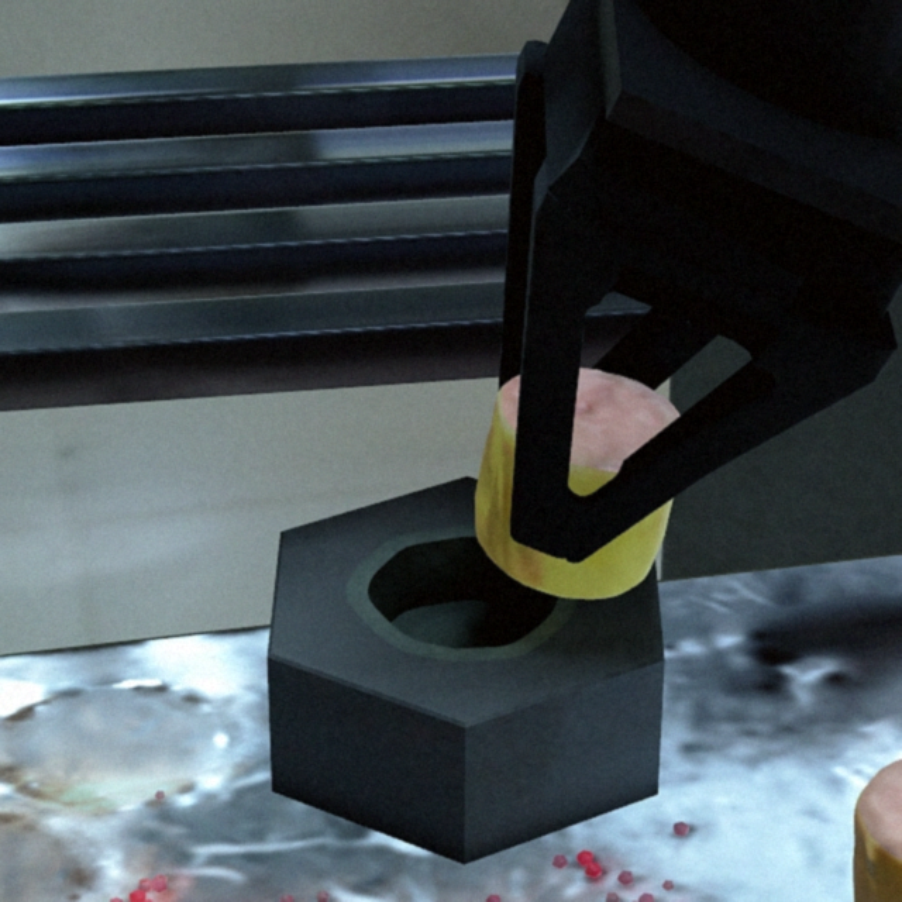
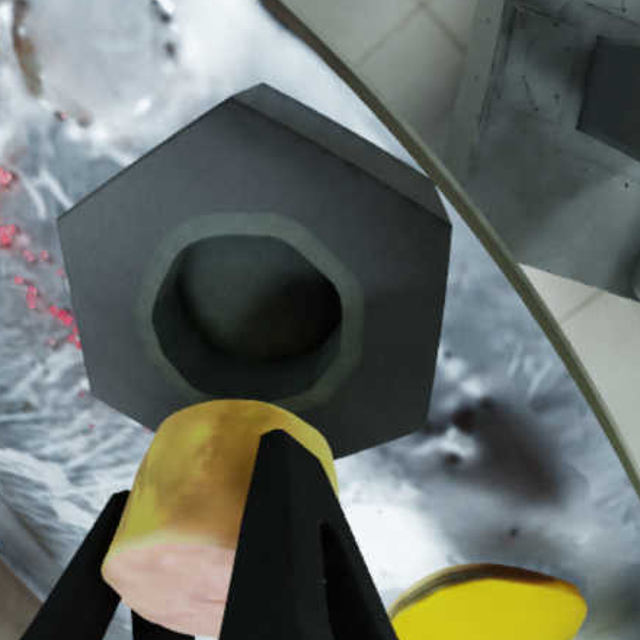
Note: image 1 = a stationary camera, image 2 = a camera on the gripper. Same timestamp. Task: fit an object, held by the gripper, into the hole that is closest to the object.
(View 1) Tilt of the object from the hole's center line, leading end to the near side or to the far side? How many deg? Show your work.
If it were straight, the object would be seen about 57° from end-on
It's seen about 58° from end-on
Its back end leans 58 - 57 = 1° to the far side, so its leading end points to the near side
Answer: near side, 1°
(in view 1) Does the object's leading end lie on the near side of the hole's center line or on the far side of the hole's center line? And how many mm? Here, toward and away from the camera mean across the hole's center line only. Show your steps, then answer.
View 1: leading end at (562, 554), hole at (466, 591)
View 2: leading end at (241, 455), hole at (244, 326)
Let g be the gap along the axis, d the offset away from view 1's camera, and s the offset to the right in view 1
s ≈ 19.0 mm
In view 1 it looks 7.3 mm out along the axis: 0.83 g + 0.56 d - 0.01 s = 7.3
In view 2 it looks 23.1 mm out along the axis: 0.52 g - 0.68 d + 0.52 s = 23.1
Solving: g = 14.6 mm, d = -8.3 mm
Answer: near side, 8.3 mm
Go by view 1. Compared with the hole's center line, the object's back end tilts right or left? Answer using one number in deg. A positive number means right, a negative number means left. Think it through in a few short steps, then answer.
Leading end at (562, 554)
30 mm back along its center line: (593, 423)
If it were straight, that would be at (566, 422)
The difference has a component of 26.7 px right
At about 5.27 px/mm, that's 26.7 / 5.27 = 5.1 mm
Its back end leans asin(5.1 / 30) = 10° that way, so its leading end points left
Answer: +10
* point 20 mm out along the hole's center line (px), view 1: (466, 507)
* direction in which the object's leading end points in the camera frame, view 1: [-0.17, 0.85, 0.50]
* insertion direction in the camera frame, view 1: [0.00, 0.85, 0.52]
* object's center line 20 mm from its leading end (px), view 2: (226, 541)
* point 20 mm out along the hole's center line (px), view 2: (218, 383)
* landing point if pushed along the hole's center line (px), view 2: (257, 410)
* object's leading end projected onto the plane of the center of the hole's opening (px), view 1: (561, 616)
